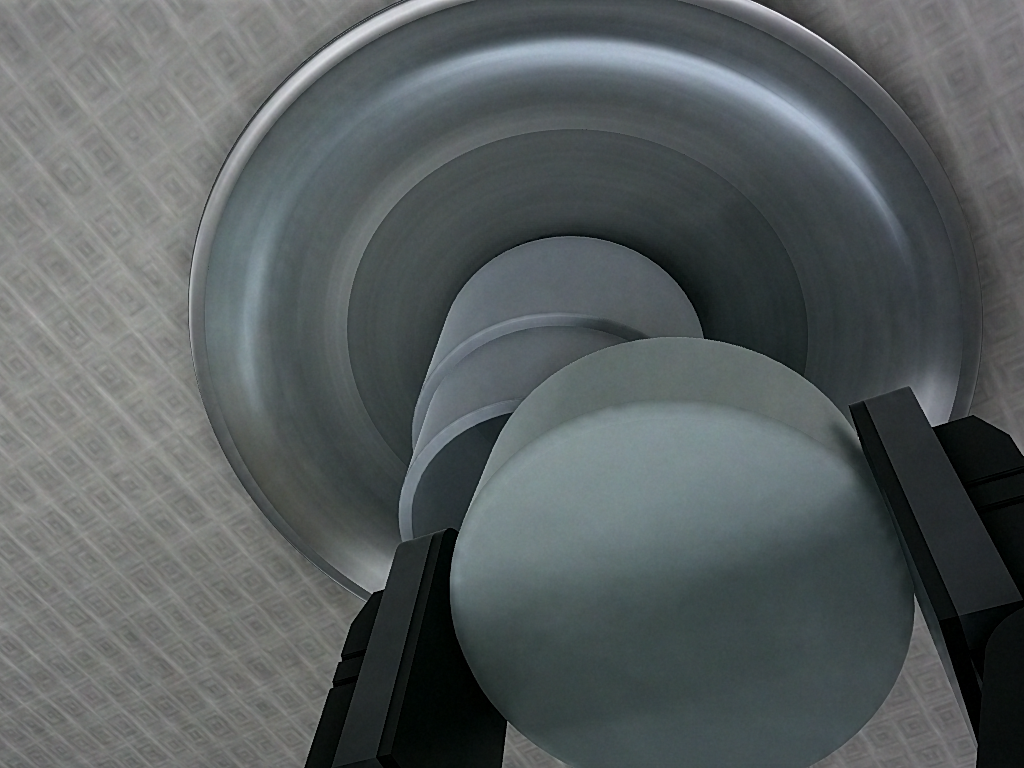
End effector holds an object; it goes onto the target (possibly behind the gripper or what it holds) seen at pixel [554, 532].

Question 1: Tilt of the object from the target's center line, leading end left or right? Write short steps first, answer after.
Leading end at x=673, y=521
20 mm back along its center line: x=673, y=607
If it were straight, that would be at x=680, y=629
The difference has a component of 8.6 px left
At about 8.86 px/mm, that's 8.6 / 8.86 = 1.0 mm
Its back end leans asin(1.0 / 20) = 3° that way, so its leading end points right
=> Right

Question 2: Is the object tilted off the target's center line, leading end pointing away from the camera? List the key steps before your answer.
If it were straight, the object would be seen about 38° from end-on
It's seen about 29° from end-on
Its back end leans 38 - 29 = 9° toward the camera, so its leading end points away from the camera
=> Yes

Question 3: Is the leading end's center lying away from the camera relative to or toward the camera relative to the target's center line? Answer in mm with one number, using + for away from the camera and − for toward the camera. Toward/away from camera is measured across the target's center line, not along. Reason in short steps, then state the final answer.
Leading end at x=673, y=521, target at x=554, y=532
Gap along the axis ≈ 5.2 mm
Pushed straight on, it lands at x=672, y=497
Its miss has a component of 39.0 px toward the camera
Scale that way ≈ 5.72 px/mm
Offset = 39.0 / 5.72 = 6.8 mm
=> -6.8
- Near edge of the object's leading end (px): x=684, y=336
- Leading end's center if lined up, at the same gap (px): x=551, y=556
